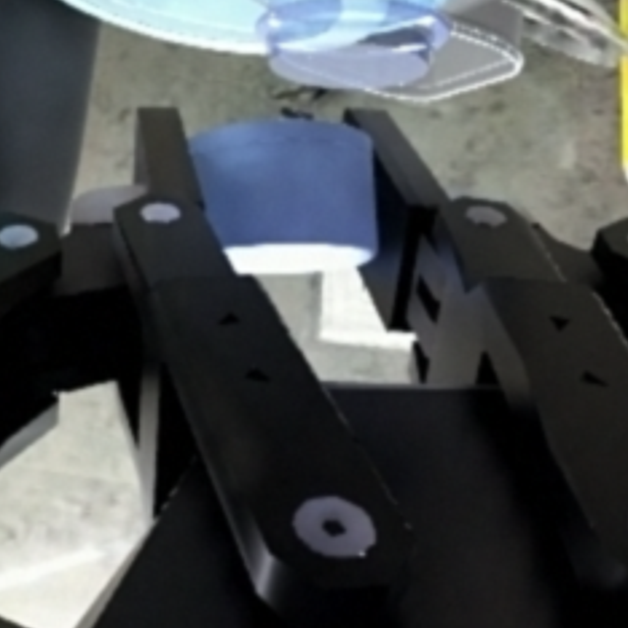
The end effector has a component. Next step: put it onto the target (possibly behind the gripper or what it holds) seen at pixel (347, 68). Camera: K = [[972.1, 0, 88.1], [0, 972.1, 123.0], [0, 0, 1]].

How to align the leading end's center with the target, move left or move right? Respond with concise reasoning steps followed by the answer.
Leading end at (274, 146), target at (347, 68)
Gap along the axis ≈ 13.6 mm
Pushed straight on, it lands at (279, 65)
Its miss has a component of 68.1 px left
Scale that way ≈ 6.27 px/mm
Offset = 68.1 / 6.27 = 10.9 mm
=> right
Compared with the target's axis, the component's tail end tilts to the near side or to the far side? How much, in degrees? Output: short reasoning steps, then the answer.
If it were straight, the component would be seen about 77° from end-on
It's seen about 75° from end-on
Its tail end leans 77 - 75 = 2° to the near side, so its leading end points to the far side
=> near side, 2°
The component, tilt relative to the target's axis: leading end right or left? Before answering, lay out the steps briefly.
Leading end at (274, 146)
10 mm back along its center line: (277, 207)
If it were straight, that would be at (271, 207)
The difference has a component of 6.9 px right
At about 6.41 px/mm, that's 6.9 / 6.41 = 1.1 mm
Its tail end leans asin(1.1 / 10) = 6° that way, so its leading end points left
=> left
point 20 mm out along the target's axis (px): (342, 189)
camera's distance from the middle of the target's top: 16.4 cm
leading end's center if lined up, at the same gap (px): (343, 149)
